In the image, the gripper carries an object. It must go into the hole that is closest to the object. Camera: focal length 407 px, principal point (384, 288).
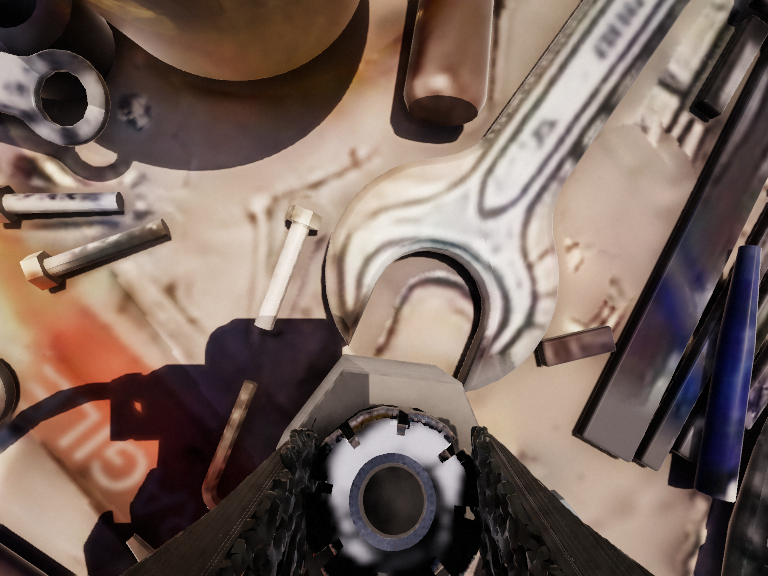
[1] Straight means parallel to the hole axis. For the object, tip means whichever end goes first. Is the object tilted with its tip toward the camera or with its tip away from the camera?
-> It's tilted 26° with its tip away from the camera.
